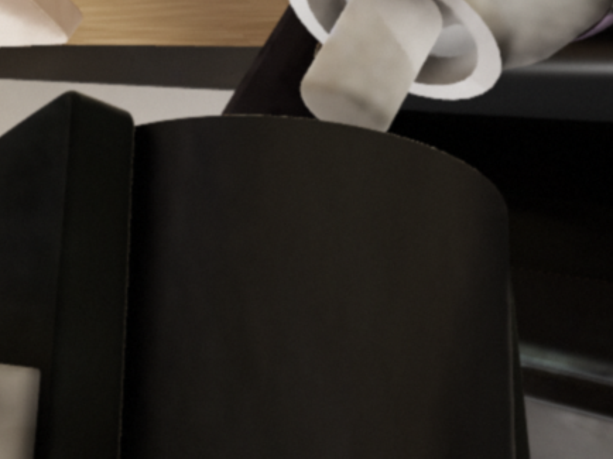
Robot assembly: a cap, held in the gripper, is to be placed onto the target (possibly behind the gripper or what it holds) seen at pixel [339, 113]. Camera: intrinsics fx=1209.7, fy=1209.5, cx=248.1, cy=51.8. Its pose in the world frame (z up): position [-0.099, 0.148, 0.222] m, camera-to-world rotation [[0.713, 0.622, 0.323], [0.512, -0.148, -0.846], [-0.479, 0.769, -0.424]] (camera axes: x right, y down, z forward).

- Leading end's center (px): (276, 212)
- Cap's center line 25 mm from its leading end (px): (260, 439)
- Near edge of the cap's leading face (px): (321, 117)
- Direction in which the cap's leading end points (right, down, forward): [0.08, -0.88, 0.48]
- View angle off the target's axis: 65 degrees
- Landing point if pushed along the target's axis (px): (340, 99)
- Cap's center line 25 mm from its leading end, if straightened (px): (163, 409)
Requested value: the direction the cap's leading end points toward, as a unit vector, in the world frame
[-0.34, -0.24, -0.91]
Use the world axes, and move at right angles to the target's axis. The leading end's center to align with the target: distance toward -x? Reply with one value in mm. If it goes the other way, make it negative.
-2
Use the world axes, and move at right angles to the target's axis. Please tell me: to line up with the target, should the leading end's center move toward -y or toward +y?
-y
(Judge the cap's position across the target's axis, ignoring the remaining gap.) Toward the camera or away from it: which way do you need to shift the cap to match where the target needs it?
Away
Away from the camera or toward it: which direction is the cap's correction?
Away from the camera.
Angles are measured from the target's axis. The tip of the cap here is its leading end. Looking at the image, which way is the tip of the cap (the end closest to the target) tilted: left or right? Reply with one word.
left
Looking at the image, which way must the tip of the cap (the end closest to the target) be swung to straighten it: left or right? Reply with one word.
right
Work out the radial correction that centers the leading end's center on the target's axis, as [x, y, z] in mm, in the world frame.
[2.3, -2.8, 0.0]
